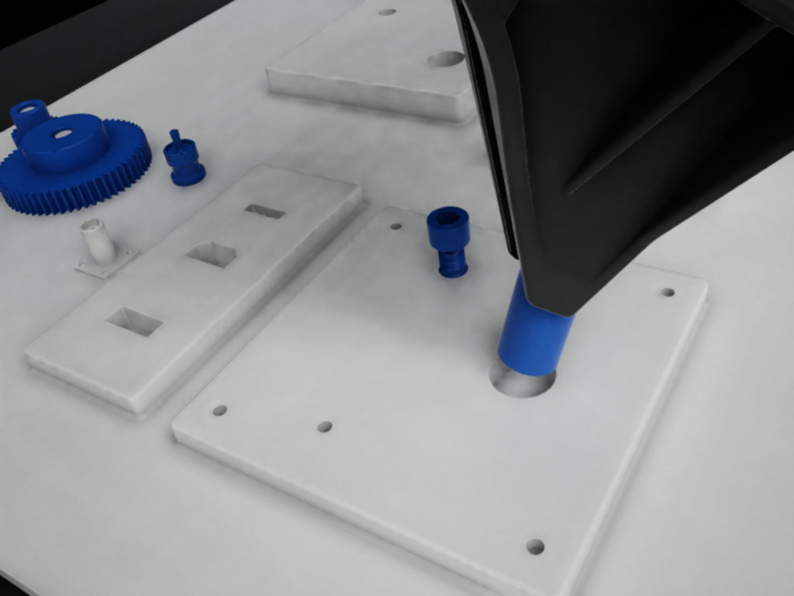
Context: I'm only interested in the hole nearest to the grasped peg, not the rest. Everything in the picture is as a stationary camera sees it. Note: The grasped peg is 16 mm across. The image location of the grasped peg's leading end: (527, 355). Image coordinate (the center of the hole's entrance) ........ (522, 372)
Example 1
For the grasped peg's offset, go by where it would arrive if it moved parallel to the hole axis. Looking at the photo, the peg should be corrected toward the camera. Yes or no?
Yes

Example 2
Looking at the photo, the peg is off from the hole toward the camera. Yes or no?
No

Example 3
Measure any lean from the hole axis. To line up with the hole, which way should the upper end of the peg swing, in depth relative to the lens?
Toward the lens

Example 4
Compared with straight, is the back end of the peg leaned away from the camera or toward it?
Away from the camera

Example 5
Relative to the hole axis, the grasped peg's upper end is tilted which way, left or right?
right

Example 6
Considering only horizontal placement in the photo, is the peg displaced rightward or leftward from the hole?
It's displaced rightward.

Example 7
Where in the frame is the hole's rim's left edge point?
(488, 373)

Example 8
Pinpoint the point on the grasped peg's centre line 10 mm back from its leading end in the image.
(536, 326)

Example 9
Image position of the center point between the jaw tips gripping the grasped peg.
(537, 285)

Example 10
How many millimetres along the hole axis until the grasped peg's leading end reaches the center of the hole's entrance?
5.4 mm

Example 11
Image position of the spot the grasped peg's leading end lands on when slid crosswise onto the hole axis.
(521, 358)

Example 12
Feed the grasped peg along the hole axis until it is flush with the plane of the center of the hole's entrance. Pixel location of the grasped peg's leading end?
(528, 370)

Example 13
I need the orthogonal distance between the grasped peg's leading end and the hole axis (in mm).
1.8 mm
